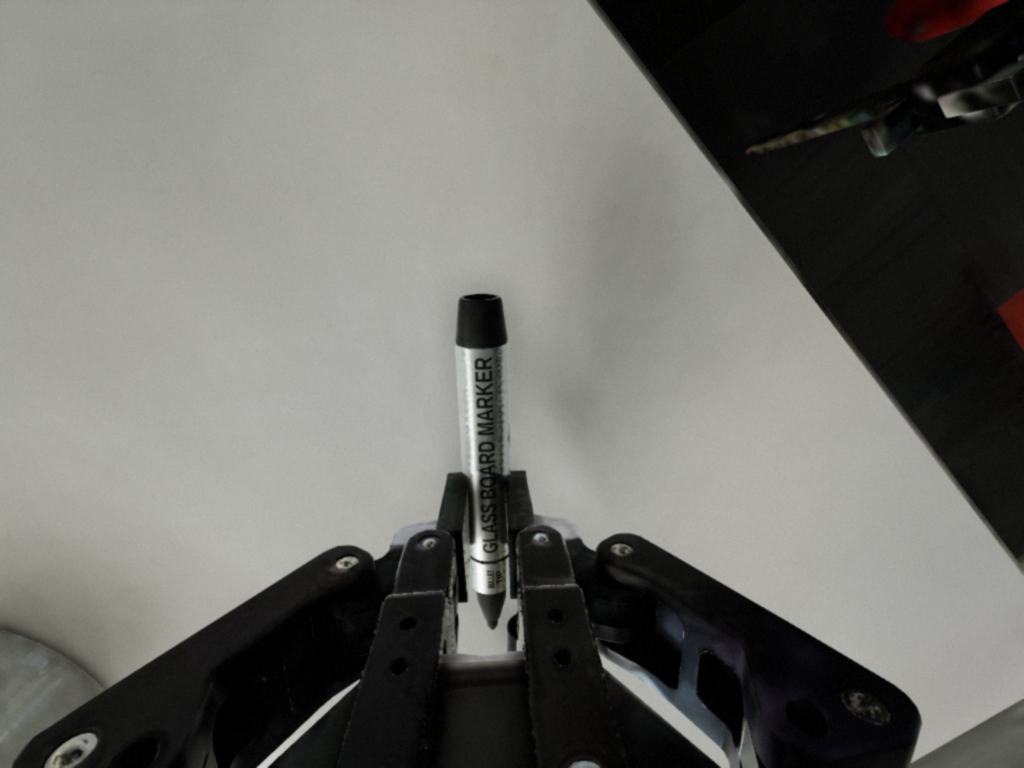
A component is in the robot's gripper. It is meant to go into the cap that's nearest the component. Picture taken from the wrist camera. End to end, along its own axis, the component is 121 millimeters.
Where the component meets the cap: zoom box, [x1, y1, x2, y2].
[400, 528, 640, 768]
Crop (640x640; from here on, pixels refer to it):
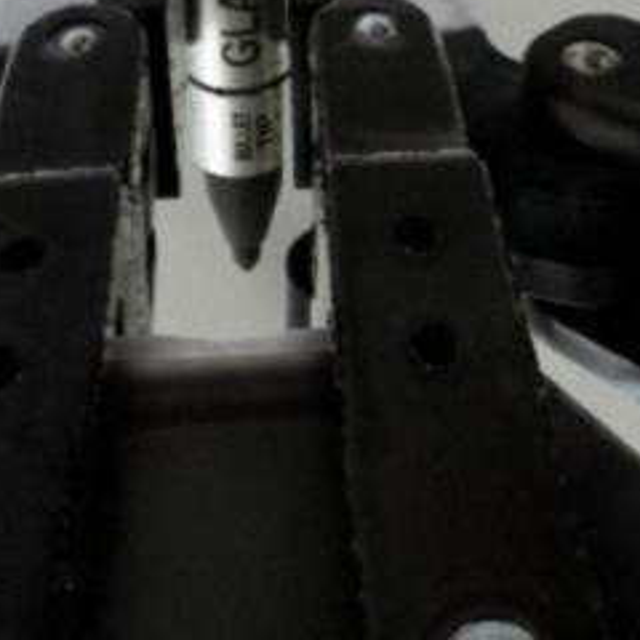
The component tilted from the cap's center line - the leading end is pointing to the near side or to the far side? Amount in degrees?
3 deg to the far side
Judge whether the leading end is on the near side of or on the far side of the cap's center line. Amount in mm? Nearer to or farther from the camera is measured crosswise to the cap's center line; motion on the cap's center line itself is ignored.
18 mm to the near side
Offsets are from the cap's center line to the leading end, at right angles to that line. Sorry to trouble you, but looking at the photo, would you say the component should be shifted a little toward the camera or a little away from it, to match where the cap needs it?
away
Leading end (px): (247, 269)
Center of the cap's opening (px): (335, 261)
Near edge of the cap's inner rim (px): (337, 297)
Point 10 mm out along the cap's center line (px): (334, 209)
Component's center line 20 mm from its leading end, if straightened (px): (241, 148)
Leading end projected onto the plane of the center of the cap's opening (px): (251, 368)
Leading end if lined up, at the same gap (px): (333, 168)
